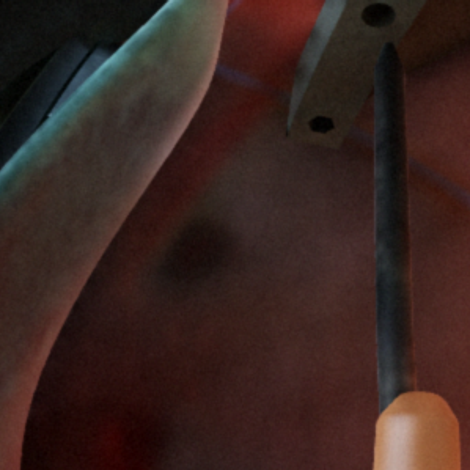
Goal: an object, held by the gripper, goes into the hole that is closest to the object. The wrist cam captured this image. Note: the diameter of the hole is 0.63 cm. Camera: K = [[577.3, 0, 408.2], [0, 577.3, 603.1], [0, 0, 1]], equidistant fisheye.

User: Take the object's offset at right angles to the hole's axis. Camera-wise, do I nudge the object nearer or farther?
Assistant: nearer
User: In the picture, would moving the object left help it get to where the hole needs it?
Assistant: Yes
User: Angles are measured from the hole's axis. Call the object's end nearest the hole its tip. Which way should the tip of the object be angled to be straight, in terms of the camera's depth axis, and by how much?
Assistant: Away from the camera, 8°
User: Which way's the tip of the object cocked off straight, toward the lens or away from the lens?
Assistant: Toward
